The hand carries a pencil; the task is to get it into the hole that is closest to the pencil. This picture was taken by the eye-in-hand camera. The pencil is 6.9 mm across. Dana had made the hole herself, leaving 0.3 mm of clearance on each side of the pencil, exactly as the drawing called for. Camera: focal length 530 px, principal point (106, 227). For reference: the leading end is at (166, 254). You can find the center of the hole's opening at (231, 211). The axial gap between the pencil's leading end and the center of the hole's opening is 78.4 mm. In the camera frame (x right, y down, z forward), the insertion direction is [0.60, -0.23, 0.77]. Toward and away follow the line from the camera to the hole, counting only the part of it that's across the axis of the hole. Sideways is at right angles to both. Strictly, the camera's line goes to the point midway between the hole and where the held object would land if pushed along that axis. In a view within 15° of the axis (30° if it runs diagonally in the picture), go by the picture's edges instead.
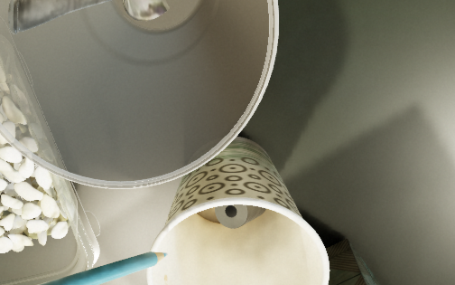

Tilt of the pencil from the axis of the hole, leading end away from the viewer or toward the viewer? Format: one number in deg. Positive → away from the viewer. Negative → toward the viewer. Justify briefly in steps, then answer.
If it were straight, the pencil would be seen about 35° from end-on
It's seen about 32° from end-on
Its rear end leans 35 - 32 = 3° toward the viewer, so its leading end points away from the viewer
=> +3

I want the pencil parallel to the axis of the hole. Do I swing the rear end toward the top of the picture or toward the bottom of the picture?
down
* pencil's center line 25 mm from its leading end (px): (138, 262)
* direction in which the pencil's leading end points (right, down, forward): [0.59, -0.12, 0.80]
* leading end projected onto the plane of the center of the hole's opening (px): (233, 219)
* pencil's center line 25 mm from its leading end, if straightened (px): (138, 268)
